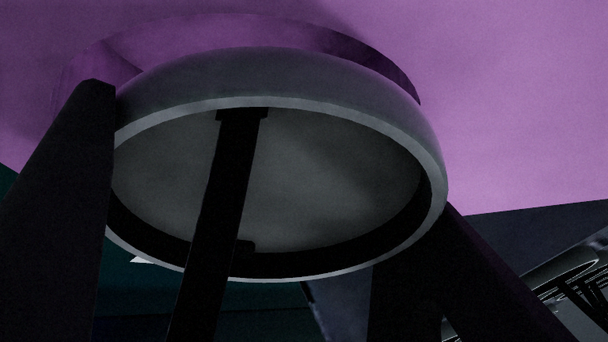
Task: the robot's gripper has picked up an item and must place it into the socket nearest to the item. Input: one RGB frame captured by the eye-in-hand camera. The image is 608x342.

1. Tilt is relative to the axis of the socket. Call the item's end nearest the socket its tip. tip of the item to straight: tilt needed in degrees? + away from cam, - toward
-7.6°
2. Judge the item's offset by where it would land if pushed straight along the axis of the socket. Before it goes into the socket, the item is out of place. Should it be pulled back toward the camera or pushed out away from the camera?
Pushed out
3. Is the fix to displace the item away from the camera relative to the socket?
Yes
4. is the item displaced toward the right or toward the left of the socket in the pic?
toward the right
